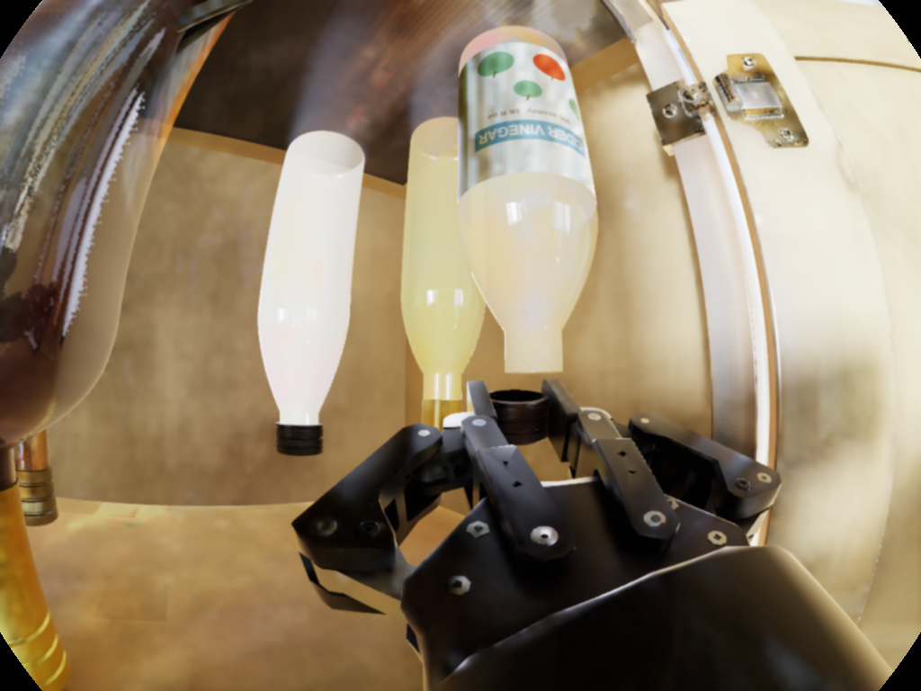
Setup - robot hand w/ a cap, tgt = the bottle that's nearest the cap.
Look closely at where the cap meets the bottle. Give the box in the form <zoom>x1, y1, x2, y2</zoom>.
<zoom>420, 310, 600, 490</zoom>
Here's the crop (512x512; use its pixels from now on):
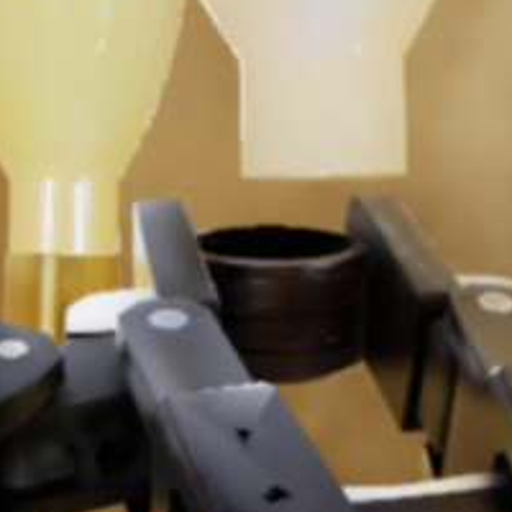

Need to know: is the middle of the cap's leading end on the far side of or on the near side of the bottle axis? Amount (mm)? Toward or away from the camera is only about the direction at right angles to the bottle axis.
Hard to tell from this view: probably between 13.0 mm to the near side and 11.0 mm to the far side. I'd look again from closer, or from another side.

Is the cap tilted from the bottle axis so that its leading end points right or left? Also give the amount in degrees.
1 deg right

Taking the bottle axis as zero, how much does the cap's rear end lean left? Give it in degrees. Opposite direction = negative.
1

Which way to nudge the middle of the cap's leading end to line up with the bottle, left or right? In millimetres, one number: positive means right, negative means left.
8.0

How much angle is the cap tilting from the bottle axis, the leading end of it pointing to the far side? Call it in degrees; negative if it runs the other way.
-12

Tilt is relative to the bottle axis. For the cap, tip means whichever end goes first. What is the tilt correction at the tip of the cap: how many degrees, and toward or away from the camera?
12° away from the camera

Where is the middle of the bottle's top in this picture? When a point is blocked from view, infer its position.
(324, 175)

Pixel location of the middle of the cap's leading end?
(272, 242)

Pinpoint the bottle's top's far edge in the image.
(322, 180)

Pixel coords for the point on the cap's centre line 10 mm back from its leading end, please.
(271, 305)

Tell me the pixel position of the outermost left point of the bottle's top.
(240, 176)

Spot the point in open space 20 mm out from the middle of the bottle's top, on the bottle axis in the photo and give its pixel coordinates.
(324, 308)

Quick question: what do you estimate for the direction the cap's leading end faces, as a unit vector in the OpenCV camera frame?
[-0.01, -1.00, -0.08]

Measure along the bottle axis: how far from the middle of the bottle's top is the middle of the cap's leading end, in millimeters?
9.9 mm

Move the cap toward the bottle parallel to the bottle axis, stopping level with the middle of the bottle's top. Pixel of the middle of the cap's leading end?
(271, 177)
